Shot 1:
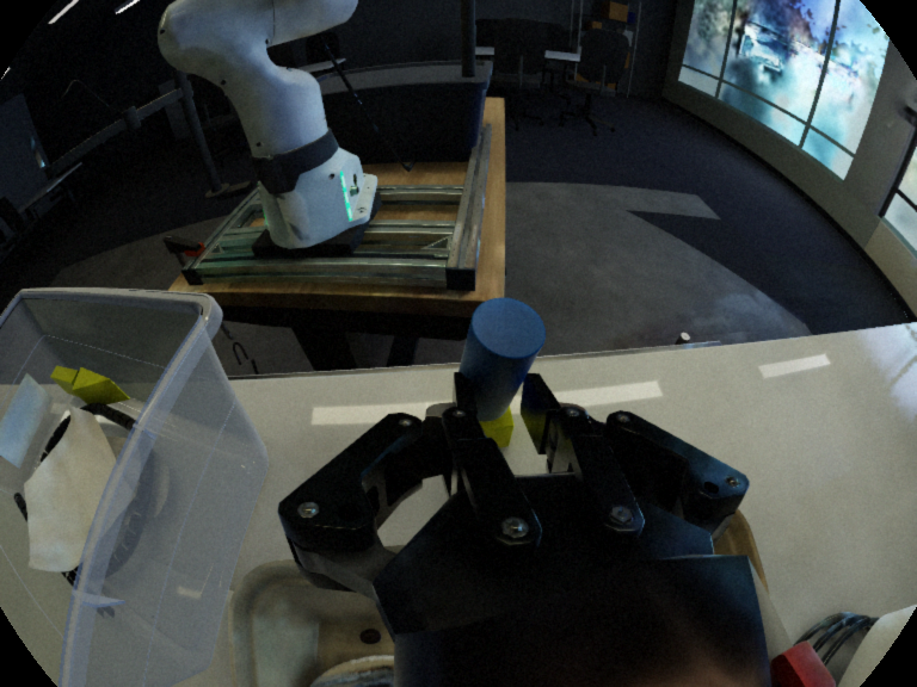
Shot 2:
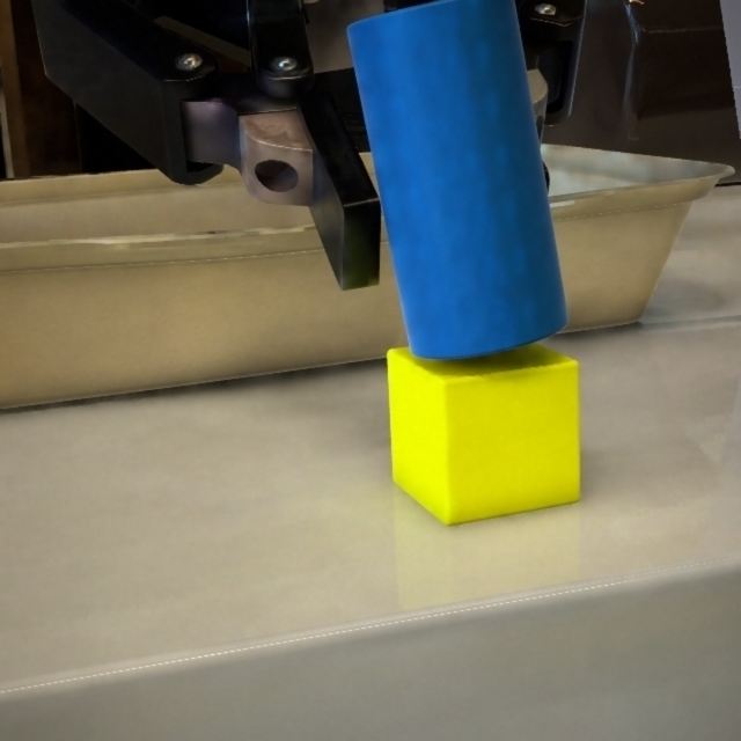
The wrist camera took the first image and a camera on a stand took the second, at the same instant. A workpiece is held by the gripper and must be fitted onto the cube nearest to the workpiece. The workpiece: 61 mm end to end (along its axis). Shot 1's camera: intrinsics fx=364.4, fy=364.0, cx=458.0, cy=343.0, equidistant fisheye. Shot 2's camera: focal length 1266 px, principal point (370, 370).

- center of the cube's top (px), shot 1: (483, 406)
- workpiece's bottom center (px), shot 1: (482, 395)
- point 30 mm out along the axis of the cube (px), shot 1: (486, 374)
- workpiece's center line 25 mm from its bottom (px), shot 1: (492, 372)
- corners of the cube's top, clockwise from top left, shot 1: (453, 387), (504, 380), (515, 425), (460, 433)
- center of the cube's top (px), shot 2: (480, 354)
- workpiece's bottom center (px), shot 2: (489, 337)
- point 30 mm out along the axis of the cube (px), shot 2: (476, 196)
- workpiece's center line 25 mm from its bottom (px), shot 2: (463, 206)
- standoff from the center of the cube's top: 4.0 mm
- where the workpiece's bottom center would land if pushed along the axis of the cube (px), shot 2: (490, 358)
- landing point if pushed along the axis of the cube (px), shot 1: (481, 399)
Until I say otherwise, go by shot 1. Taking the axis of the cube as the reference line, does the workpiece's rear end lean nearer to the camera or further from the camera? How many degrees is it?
4.1° nearer
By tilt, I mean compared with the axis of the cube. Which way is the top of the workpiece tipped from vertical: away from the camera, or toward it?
toward
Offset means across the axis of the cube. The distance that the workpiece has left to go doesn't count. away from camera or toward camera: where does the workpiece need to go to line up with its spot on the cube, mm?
toward camera, 4.0 mm
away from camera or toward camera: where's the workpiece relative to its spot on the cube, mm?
away from camera, 4.0 mm
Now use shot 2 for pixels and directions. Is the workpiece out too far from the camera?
No
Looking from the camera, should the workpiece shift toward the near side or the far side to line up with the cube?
Far side
